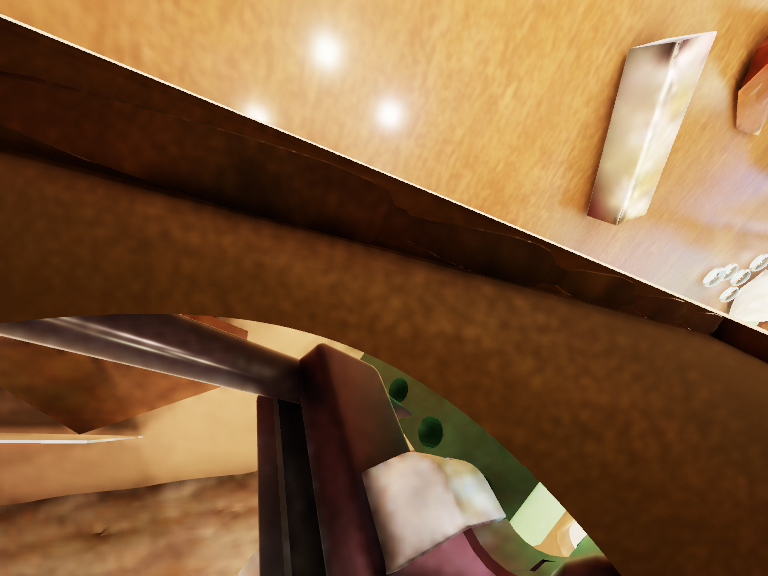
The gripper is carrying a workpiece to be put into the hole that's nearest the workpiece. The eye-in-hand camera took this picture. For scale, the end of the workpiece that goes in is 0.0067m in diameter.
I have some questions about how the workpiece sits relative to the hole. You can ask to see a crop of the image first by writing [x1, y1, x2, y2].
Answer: [370, 360, 470, 460]
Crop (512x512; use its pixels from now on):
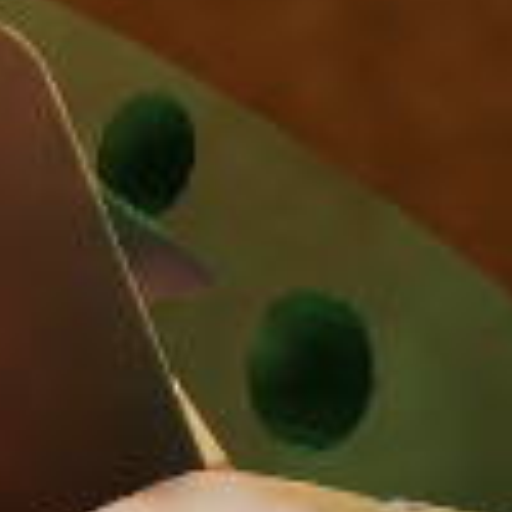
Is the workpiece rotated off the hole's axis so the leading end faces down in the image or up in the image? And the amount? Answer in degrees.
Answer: 0°
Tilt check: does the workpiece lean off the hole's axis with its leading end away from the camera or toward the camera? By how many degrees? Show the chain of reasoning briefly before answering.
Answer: Leading end at (203, 279)
10 mm back along its center line: (115, 253)
If it were straight, that would be at (99, 247)
The difference has a component of 16.0 px toward the camera
At about 12.45 px/mm, that's 16.0 / 12.45 = 1.3 mm
Its back end leans asin(1.3 / 10) = 7° that way, so its leading end points away from the camera
Answer: away, 7°
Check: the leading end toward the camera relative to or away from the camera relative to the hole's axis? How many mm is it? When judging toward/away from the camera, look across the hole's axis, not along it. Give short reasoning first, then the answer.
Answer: Leading end at (203, 279), hole at (308, 368)
Gap along the axis ≈ 9.0 mm
Pushed straight in, it lands at (285, 305)
Its miss has a component of 34.2 px away from the camera
Scale that way ≈ 12.67 px/mm
Offset = 34.2 / 12.67 = 2.7 mm
Answer: away, 2.7 mm
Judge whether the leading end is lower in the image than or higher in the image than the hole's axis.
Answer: higher
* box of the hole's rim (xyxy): [247, 286, 373, 453]
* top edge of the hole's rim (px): (322, 287)
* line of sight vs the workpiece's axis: 32°
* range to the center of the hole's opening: 10.8 cm
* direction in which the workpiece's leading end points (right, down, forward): [0.58, 0.46, 0.68]
